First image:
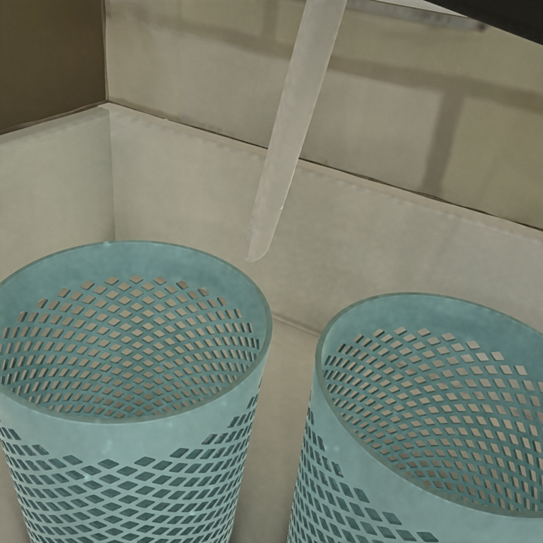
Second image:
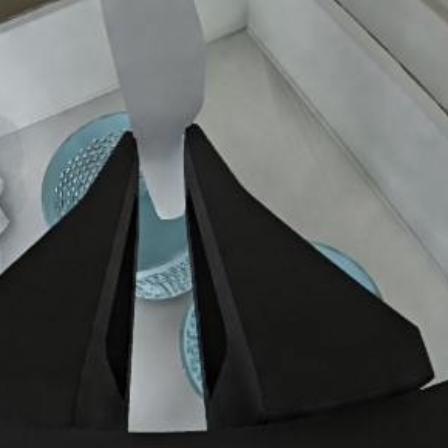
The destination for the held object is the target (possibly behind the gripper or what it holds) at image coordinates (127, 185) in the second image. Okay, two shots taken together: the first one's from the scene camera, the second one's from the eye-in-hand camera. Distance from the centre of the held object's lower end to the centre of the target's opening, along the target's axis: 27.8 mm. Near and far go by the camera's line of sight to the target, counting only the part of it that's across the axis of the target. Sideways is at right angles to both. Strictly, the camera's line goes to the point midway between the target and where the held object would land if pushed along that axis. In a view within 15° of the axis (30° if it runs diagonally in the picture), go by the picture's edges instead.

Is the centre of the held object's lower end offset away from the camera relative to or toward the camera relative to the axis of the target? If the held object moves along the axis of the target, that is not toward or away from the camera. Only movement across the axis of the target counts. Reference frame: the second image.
Toward
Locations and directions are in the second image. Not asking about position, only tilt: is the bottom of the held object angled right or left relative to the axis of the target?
Left
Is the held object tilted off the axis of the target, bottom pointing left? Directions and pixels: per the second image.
Yes
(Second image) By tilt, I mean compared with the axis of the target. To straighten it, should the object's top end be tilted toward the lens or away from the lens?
Away from the lens, 8 degrees.
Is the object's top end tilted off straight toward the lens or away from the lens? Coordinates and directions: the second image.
Toward the lens, 8 degrees.
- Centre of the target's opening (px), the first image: x=131, y=312
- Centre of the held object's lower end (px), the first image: x=253, y=259
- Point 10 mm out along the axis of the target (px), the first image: x=130, y=286
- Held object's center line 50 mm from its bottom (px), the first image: x=303, y=91
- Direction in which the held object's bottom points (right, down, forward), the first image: [-0.25, 0.79, 0.56]
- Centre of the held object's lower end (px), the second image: x=171, y=216
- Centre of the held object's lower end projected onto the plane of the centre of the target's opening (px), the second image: x=178, y=235
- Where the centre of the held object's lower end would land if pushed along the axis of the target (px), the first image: x=245, y=333
